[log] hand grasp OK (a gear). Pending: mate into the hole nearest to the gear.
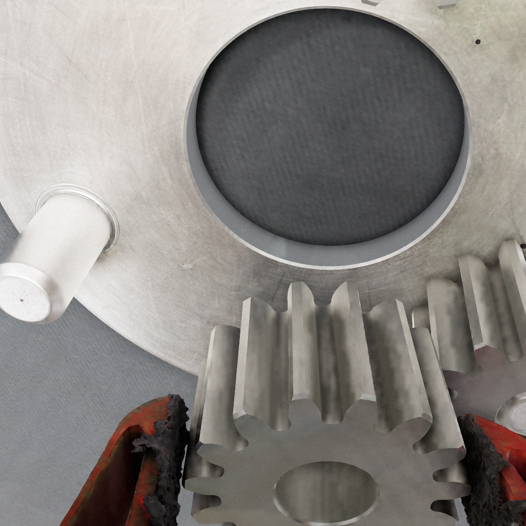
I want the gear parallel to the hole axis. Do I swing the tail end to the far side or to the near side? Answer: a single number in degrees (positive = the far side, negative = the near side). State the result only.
3
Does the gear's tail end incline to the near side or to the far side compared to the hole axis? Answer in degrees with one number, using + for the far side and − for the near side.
-3
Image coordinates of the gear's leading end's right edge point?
[435, 380]
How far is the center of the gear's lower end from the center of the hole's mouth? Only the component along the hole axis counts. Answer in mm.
23.5 mm
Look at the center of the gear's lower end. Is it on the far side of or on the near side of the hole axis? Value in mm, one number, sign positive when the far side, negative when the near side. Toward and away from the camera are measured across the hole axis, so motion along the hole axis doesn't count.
31.3
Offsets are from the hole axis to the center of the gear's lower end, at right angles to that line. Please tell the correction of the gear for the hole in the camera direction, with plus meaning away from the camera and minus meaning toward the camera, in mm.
-31.3 mm
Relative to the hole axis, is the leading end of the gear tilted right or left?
Left
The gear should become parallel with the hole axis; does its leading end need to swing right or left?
Right
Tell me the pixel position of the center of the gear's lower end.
[318, 373]
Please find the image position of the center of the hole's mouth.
[322, 156]
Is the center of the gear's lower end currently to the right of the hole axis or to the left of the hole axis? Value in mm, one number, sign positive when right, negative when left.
4.2
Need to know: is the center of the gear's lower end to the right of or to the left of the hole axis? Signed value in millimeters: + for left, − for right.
-4.2
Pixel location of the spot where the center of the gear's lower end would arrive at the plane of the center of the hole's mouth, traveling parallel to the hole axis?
[327, 291]
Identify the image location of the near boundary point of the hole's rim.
[339, 8]
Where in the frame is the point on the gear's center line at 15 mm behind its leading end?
[322, 440]
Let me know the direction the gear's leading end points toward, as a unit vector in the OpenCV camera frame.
[0.03, -0.56, 0.83]
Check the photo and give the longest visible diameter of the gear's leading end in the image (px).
237
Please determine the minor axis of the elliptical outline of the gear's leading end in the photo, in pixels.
170
